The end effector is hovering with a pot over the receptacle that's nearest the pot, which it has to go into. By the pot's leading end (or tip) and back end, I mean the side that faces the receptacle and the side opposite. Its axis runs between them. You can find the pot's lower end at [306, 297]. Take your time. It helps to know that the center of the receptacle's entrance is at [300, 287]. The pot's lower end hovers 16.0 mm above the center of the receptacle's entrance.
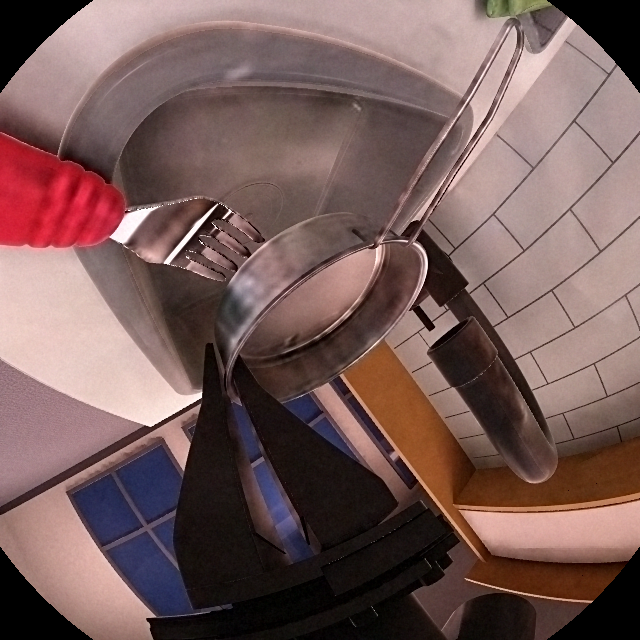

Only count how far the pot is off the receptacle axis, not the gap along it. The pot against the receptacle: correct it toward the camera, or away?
away
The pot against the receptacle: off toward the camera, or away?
toward the camera
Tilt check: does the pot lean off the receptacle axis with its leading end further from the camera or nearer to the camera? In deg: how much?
14° further
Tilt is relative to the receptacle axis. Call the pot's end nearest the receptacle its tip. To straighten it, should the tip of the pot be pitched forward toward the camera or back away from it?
The tip should be pitched forward toward the camera.
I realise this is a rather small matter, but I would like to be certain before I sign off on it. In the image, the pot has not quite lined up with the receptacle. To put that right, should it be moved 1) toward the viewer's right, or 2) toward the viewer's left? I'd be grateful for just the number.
1
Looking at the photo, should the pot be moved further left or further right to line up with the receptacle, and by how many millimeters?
Further right, 0.9 mm
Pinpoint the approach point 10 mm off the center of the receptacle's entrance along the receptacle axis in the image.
[310, 300]
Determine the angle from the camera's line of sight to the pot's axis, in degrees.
59
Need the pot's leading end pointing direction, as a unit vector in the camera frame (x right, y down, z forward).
[-0.54, -0.72, 0.44]
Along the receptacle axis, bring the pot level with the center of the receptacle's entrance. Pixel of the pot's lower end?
[287, 272]
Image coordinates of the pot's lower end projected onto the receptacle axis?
[317, 308]
